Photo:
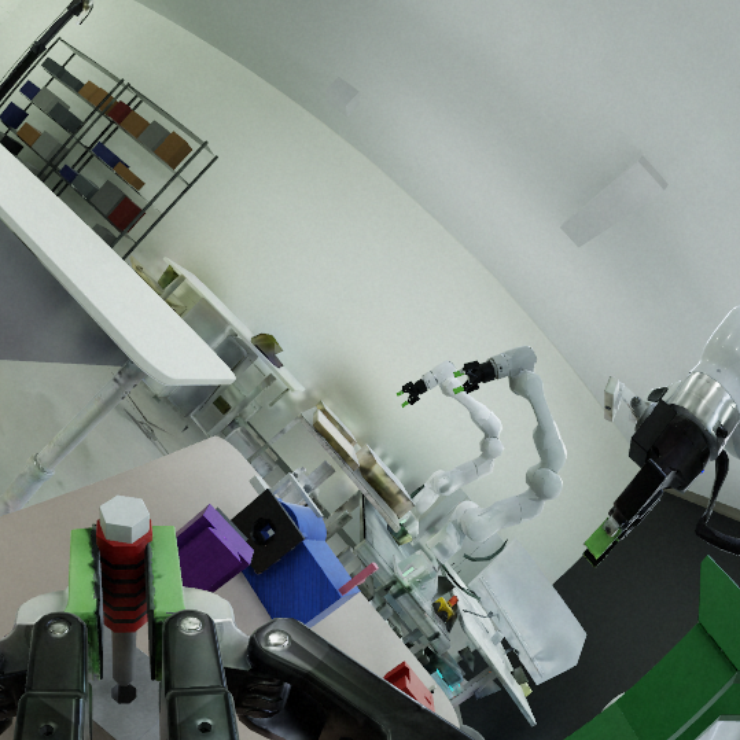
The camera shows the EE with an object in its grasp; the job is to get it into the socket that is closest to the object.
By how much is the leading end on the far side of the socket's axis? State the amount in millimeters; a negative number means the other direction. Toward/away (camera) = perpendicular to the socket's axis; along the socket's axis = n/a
2.3

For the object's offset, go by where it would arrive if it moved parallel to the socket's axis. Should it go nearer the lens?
Yes

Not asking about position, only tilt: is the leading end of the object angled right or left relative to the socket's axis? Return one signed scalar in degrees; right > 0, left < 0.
1

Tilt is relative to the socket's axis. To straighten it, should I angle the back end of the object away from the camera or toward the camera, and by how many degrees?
Toward the camera, 2 degrees
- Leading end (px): [123, 681]
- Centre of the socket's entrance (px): [124, 693]
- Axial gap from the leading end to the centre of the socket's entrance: 5.4 mm
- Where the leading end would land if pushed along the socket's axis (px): [123, 688]
